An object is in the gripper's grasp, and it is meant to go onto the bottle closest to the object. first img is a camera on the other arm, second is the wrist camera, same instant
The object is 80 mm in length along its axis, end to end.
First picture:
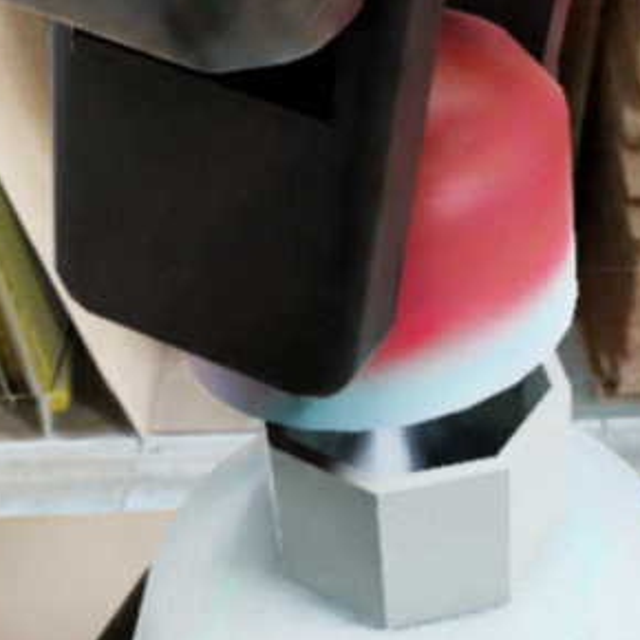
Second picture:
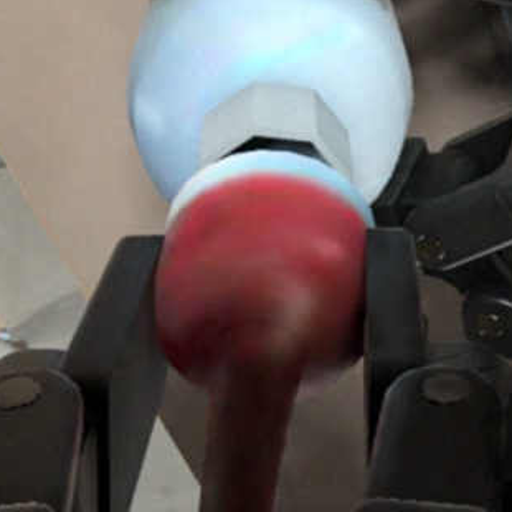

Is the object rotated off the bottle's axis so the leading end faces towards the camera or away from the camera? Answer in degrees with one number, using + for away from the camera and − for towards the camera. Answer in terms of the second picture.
-5
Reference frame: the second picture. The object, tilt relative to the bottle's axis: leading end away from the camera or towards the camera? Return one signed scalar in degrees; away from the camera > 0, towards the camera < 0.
-5
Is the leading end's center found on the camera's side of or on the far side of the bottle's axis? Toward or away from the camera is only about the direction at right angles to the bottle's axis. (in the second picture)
Far side
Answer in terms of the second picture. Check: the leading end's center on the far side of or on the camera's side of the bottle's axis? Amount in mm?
2 mm to the far side
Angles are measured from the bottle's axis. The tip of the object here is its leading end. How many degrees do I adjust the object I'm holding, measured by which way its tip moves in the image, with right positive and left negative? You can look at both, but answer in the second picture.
-4°
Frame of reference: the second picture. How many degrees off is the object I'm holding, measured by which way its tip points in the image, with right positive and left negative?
4°
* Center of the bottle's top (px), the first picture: (409, 372)
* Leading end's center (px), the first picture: (381, 304)
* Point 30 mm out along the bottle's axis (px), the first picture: (391, 44)
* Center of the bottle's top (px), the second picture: (271, 200)
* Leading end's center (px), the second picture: (271, 236)
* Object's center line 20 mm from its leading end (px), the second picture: (259, 336)
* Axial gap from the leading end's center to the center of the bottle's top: 6 mm
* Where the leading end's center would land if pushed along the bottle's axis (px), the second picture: (271, 212)
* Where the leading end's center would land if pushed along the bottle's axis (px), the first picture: (386, 365)
